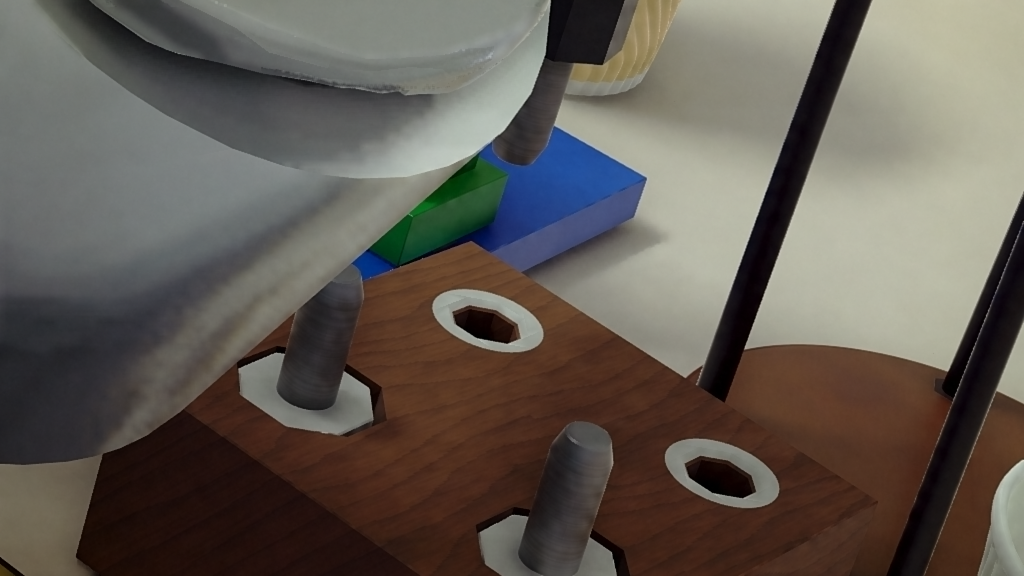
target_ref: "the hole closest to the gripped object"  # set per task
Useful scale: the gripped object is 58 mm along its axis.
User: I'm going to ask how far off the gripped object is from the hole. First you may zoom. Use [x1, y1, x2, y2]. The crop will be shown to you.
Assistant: [210, 0, 770, 560]
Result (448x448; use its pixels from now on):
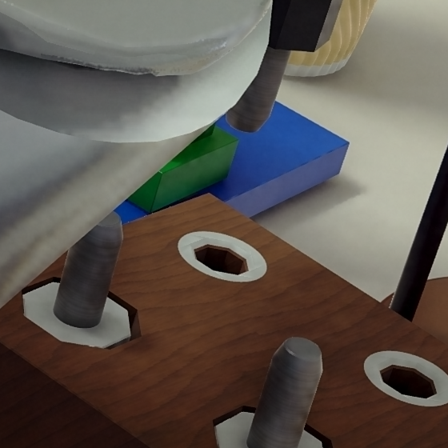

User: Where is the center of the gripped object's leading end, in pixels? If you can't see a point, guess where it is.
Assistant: x=242, y=124

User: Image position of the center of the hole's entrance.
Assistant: x=222, y=256

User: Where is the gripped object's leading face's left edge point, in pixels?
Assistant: x=223, y=118

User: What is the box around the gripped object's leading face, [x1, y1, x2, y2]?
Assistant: [223, 115, 260, 134]

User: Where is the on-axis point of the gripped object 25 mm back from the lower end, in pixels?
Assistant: x=276, y=22

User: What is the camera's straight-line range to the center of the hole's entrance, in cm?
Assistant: 60.8 cm

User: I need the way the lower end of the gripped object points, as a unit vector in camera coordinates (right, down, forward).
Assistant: [-0.28, 0.84, 0.46]

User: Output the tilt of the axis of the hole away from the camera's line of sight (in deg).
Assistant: 62°

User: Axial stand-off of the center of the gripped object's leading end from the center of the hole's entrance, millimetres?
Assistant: 30.2 mm

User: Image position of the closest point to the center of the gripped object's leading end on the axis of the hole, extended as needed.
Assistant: x=260, y=137

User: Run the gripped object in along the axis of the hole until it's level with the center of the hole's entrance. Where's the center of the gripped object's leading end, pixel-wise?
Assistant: x=204, y=243

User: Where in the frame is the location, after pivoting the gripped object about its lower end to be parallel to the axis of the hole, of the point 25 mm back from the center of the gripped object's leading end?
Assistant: x=274, y=22

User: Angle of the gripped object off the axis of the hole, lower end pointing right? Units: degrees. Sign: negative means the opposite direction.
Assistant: -1

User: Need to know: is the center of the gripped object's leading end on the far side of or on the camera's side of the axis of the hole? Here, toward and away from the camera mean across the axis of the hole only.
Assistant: Far side

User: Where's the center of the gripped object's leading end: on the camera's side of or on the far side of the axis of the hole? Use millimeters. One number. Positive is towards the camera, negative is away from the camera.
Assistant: -3.1

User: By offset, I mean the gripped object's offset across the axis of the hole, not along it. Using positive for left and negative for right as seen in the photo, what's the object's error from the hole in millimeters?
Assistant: +4.6 mm

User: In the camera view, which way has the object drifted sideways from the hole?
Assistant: To the left

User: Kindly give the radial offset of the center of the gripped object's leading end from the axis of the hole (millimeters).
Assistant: 5.5 mm
